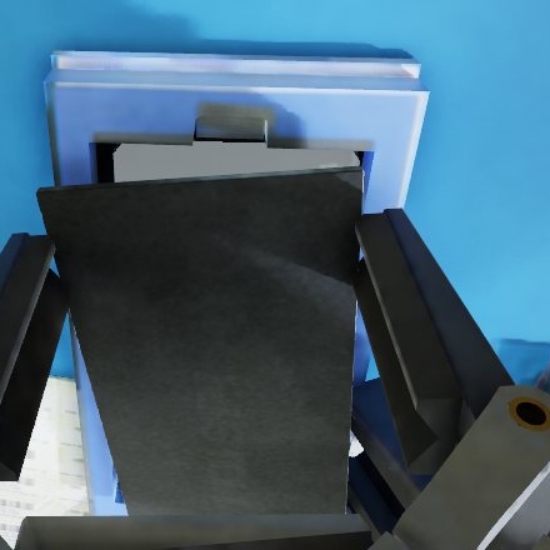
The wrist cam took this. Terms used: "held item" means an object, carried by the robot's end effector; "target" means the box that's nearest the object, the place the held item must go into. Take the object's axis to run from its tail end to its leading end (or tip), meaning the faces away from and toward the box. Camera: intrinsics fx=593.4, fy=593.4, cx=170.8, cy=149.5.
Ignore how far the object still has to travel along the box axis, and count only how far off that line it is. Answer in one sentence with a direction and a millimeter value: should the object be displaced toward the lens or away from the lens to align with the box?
It should be displaced 4.2 mm away from the lens.

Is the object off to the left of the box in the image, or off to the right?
It's off to the right.

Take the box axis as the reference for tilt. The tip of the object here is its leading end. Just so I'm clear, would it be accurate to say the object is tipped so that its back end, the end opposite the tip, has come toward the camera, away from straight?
No

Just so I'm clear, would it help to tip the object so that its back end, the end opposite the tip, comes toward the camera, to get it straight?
Yes

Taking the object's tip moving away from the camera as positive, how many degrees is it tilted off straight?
-3°

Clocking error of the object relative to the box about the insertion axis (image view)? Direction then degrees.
CCW 7 deg
